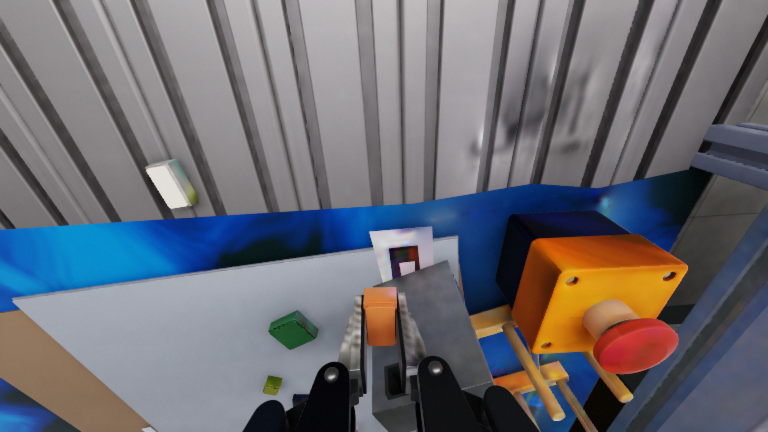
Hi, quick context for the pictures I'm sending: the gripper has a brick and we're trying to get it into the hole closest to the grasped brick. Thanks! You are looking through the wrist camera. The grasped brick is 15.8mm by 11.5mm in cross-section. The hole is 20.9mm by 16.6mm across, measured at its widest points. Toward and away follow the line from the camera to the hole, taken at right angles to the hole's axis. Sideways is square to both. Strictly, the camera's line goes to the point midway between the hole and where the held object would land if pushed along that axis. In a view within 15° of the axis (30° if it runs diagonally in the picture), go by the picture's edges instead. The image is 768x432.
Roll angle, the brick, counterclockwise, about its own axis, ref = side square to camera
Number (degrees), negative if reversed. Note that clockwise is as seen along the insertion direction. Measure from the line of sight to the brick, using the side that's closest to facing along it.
-1
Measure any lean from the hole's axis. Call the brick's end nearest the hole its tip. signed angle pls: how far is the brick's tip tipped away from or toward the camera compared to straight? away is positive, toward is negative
+14°
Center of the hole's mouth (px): [404, 377]
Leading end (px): [381, 337]
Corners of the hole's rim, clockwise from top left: [387, 368], [418, 359], [423, 387], [388, 396]
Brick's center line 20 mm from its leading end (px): [380, 312]
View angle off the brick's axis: 34°
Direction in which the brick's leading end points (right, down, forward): [0.02, 0.85, 0.53]
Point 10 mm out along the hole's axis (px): [397, 368]
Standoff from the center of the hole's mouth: 36.9 mm
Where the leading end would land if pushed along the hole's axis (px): [407, 373]
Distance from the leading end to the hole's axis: 2.5 mm
